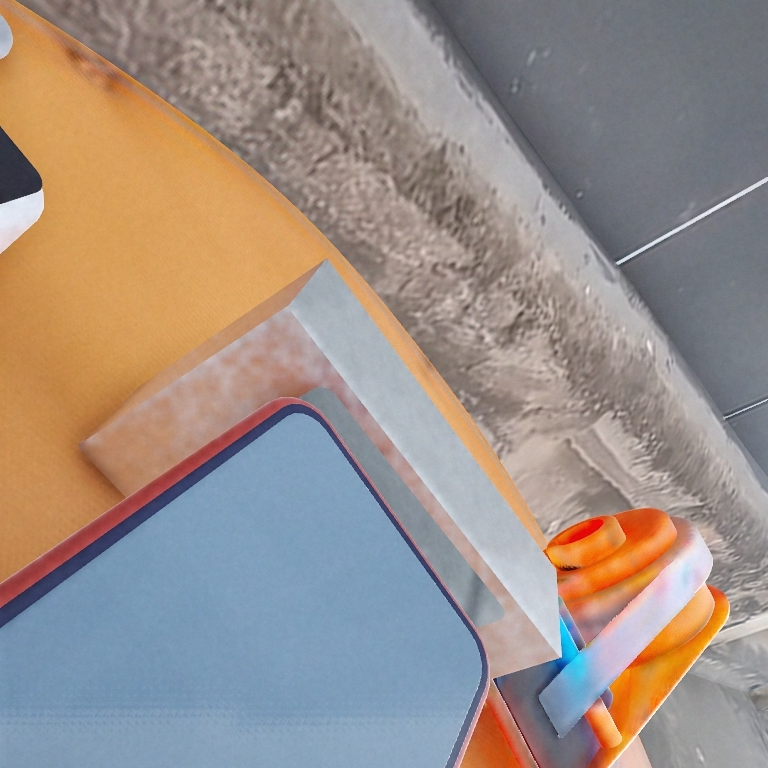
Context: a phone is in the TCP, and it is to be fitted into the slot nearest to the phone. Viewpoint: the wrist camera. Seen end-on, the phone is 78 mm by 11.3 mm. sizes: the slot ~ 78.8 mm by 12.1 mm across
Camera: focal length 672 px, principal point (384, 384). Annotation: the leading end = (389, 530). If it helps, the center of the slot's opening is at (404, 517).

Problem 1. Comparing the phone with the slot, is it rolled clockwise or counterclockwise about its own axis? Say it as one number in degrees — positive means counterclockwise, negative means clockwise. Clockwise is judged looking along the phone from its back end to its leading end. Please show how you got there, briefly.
Across its leading end, its midline runs from (303, 409) to (472, 647)
Matched to the slot, that would run from (312, 404) to (462, 649)
So it's rolled about 5° counterclockwise
So: 5

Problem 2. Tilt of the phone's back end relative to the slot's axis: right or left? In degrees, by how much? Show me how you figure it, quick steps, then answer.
Leading end at (389, 530)
50 mm back along its center line: (262, 695)
If it were straight, that would be at (336, 734)
The difference has a component of 81.5 px left
At about 6.16 px/mm, that's 81.5 / 6.16 = 13.2 mm
Its back end leans asin(13.2 / 50) = 15° that way, so its leading end points right
So: Left, 15 degrees

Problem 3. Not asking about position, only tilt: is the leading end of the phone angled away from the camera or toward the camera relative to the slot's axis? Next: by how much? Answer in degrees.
Away, 2 degrees

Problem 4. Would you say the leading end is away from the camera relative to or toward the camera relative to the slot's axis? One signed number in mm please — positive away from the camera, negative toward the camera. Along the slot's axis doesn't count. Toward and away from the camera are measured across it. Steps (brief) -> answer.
Leading end at (389, 530), slot at (404, 517)
Gap along the axis ≈ 11.0 mm
Pushed straight in, it lands at (397, 499)
Its miss has a component of 14.9 px toward the camera
Scale that way ≈ 3.24 px/mm
Offset = 14.9 / 3.24 = 4.6 mm
So: -4.6

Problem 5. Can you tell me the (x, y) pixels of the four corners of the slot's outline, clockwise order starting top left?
(285, 405), (325, 381), (510, 616), (470, 630)

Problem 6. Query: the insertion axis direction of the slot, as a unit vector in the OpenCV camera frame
[0.18, -0.47, 0.86]
